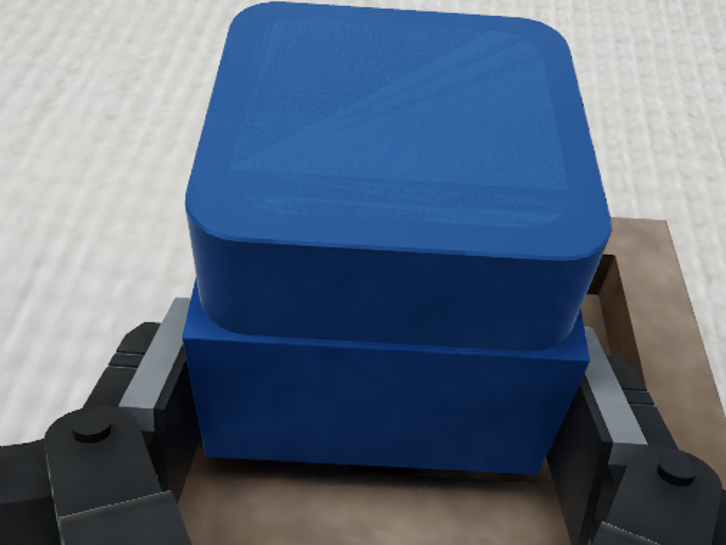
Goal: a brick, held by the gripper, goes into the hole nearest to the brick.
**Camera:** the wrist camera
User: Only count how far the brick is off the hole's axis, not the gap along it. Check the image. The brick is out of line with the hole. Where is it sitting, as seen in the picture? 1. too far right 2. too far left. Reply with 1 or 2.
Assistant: 2
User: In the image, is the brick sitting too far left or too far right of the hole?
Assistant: Left
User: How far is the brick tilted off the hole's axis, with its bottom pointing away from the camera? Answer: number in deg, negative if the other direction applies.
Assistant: 0.2
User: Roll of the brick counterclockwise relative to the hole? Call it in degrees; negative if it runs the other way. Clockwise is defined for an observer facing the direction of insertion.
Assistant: 0.4
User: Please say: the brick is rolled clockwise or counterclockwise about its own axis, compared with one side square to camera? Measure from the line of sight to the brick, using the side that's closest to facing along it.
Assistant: Counterclockwise
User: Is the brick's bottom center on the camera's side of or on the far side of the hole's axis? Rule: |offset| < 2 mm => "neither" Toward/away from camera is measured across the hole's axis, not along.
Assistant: Camera's side
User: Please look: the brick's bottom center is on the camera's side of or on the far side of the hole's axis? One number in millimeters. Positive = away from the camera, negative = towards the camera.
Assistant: -8.1
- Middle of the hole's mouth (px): (498, 350)
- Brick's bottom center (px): (376, 331)
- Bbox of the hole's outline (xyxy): [349, 238, 670, 491]
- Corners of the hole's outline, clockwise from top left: (362, 238), (615, 254), (670, 491), (349, 471)
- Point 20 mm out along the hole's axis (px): (516, 292)
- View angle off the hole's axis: 37.8°
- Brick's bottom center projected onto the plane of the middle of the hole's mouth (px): (374, 353)
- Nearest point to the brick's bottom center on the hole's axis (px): (505, 328)
